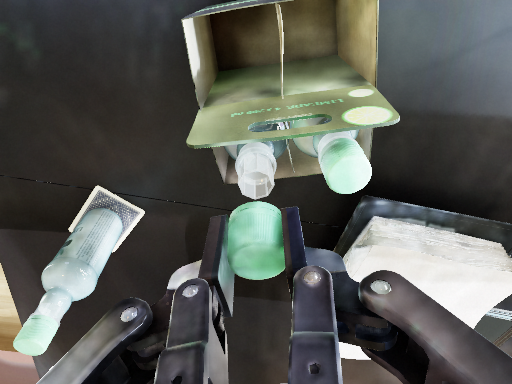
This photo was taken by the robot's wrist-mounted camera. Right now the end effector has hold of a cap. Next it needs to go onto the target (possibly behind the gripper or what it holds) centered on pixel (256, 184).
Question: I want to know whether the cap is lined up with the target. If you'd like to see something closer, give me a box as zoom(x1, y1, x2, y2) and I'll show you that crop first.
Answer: zoom(160, 90, 340, 270)
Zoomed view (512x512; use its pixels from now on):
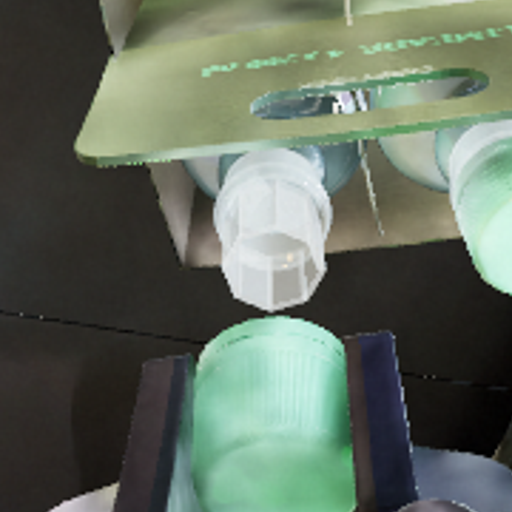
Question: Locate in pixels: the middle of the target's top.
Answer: (273, 268)
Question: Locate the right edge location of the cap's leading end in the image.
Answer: (353, 372)
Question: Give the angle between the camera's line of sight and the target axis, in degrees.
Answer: 32.5°
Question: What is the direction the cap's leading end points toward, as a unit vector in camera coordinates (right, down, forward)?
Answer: [-0.03, -0.64, 0.77]
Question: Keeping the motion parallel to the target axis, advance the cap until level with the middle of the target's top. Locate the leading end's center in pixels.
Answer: (272, 244)
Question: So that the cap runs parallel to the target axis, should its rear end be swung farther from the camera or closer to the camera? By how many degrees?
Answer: closer, 6.1°
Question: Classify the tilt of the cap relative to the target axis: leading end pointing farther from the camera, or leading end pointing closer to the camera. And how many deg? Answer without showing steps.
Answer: closer, 6.1°
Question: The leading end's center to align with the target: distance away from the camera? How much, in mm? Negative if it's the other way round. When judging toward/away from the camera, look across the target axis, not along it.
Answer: 6
